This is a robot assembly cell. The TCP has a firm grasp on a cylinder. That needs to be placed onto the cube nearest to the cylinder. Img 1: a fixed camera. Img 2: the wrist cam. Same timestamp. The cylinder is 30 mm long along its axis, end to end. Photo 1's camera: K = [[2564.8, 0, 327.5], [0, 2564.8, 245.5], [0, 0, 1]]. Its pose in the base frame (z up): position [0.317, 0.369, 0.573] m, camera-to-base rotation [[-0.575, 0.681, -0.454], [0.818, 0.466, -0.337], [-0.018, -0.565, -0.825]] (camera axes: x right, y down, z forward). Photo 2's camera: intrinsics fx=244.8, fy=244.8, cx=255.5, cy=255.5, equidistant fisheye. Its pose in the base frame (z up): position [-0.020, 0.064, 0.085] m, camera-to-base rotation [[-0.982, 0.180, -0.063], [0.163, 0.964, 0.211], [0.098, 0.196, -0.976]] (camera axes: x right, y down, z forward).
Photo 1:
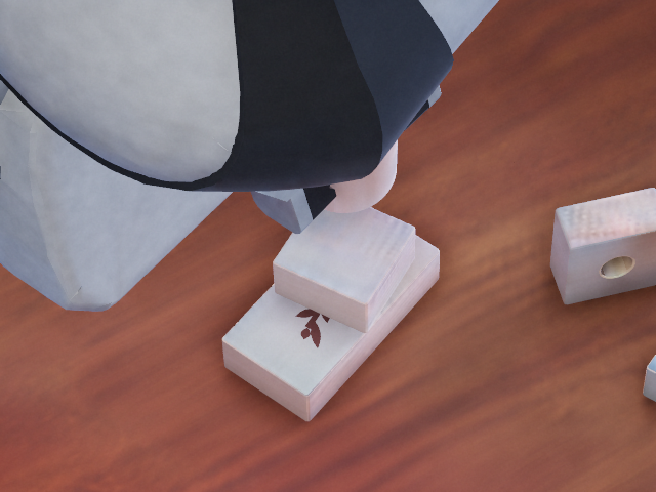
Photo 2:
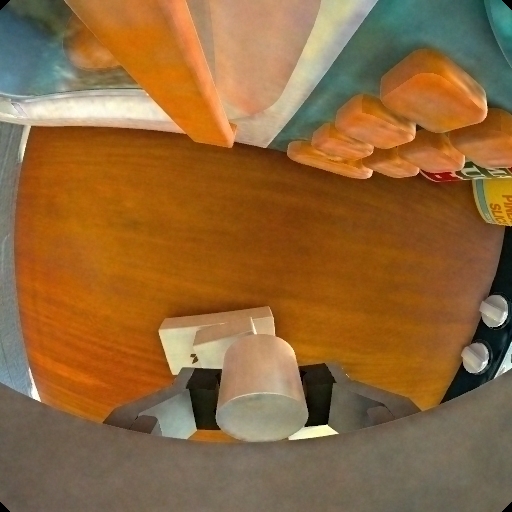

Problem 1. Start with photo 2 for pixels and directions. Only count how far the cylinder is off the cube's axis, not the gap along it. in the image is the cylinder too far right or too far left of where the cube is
too far right
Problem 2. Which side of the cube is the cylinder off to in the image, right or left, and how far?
Right, 12 mm
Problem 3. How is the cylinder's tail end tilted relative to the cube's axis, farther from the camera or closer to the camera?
farther
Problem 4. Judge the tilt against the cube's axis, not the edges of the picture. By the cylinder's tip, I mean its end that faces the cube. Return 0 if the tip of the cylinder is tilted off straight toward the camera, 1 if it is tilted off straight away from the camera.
0
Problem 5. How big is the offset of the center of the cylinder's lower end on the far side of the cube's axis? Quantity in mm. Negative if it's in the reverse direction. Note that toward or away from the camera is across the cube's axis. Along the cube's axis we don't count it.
-10
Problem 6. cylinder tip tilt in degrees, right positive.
5
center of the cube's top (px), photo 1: [344, 244]
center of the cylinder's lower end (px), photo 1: [343, 167]
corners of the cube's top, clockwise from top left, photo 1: [322, 185], [417, 226], [366, 305], [270, 262]
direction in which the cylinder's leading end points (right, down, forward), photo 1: [0.01, 0.46, 0.89]
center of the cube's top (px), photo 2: [232, 363]
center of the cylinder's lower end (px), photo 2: [259, 362]
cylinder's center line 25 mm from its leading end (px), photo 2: [261, 410]
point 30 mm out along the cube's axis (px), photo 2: [233, 409]
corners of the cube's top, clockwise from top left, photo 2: [191, 346], [253, 329], [270, 378], [213, 392]
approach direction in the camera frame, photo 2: [-0.10, -0.20, 0.98]
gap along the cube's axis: 14 mm
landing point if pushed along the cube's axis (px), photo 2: [256, 343]
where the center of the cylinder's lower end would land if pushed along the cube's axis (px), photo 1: [344, 197]
